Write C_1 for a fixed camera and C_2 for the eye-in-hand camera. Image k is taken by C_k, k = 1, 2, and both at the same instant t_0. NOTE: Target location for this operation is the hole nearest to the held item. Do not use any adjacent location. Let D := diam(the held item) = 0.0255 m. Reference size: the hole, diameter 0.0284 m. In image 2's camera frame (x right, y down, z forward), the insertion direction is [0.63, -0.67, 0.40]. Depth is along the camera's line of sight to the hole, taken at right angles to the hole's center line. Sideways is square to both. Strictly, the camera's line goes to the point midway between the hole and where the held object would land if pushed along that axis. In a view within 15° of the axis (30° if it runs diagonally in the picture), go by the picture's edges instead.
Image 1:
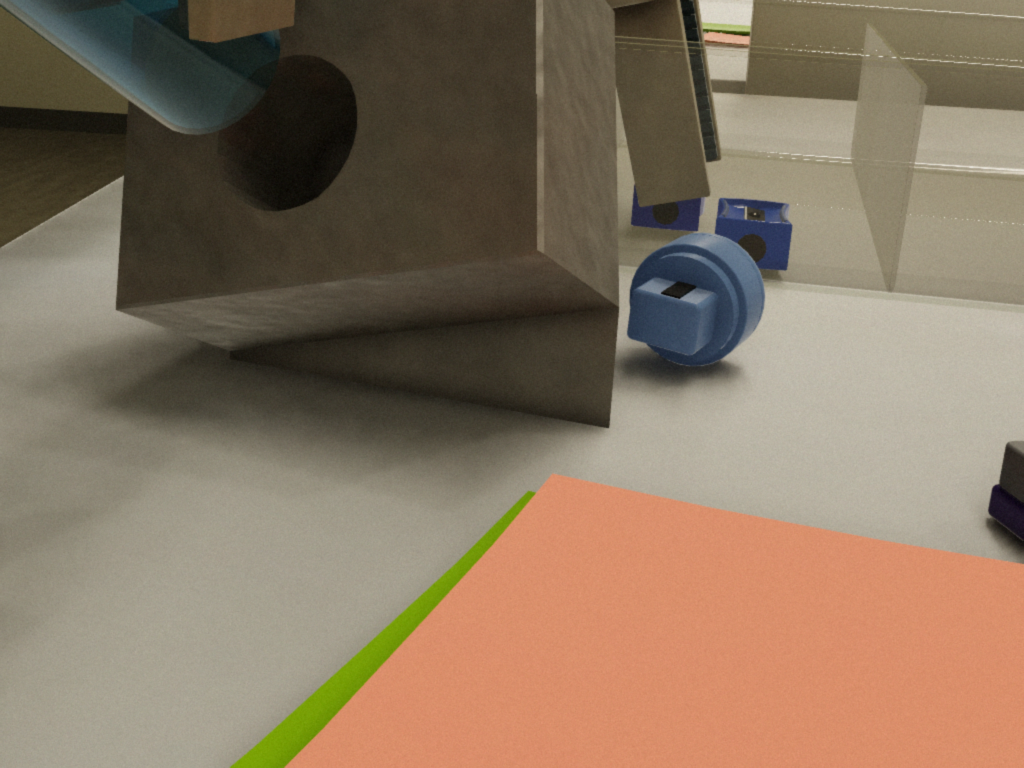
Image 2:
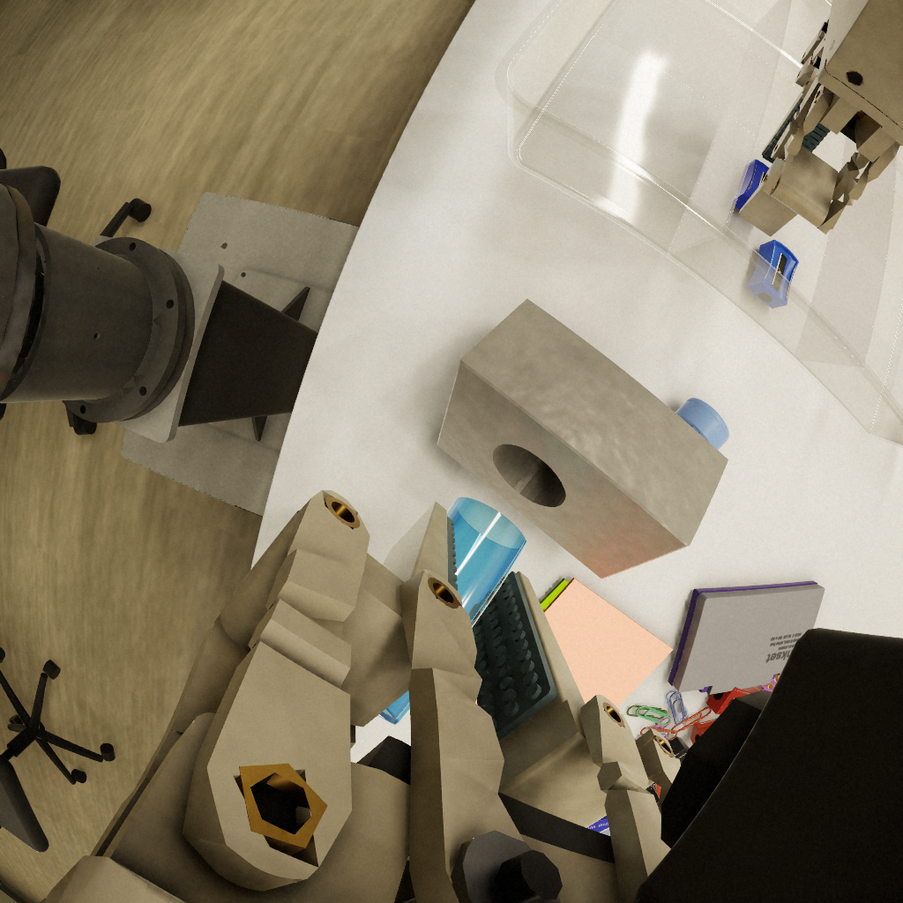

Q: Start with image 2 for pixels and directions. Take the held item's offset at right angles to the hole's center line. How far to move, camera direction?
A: 4.0 mm away from the camera.
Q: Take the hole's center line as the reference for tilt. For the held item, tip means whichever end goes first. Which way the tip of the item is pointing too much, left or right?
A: It points too much to the left.
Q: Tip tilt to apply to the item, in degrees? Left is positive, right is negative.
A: -5°
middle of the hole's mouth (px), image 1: (285, 132)
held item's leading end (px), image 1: (208, 58)
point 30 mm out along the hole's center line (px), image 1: (178, 63)
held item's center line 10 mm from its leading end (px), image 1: (174, 31)
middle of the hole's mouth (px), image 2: (528, 476)
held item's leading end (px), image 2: (489, 524)
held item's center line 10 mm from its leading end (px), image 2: (471, 551)
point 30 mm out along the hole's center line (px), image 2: (471, 545)
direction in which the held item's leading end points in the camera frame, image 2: [0.56, -0.72, 0.41]
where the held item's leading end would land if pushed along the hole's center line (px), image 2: (531, 472)
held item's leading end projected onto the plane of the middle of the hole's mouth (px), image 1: (286, 110)
